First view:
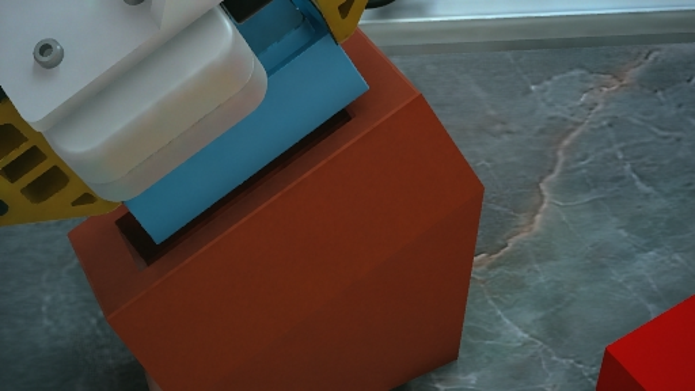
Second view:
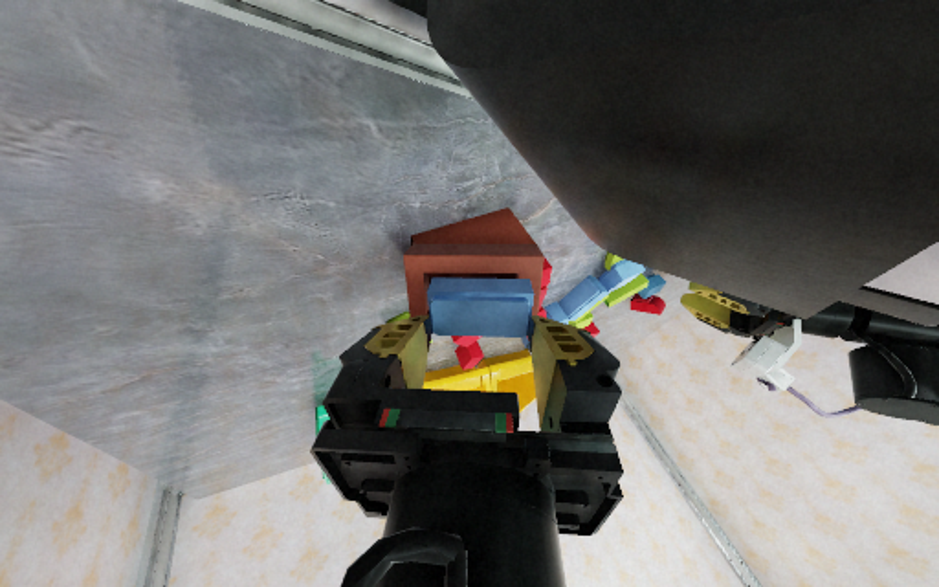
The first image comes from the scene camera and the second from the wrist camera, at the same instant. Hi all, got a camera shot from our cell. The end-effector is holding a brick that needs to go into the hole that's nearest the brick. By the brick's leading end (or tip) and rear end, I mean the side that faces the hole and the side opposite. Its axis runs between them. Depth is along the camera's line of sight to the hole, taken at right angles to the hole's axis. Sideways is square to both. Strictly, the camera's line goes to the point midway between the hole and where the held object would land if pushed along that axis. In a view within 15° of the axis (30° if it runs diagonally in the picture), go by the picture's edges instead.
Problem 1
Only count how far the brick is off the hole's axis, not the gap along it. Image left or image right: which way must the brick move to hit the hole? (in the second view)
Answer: Image left

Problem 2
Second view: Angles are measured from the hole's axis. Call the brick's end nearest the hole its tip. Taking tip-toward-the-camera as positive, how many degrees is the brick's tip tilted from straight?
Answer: 5 degrees
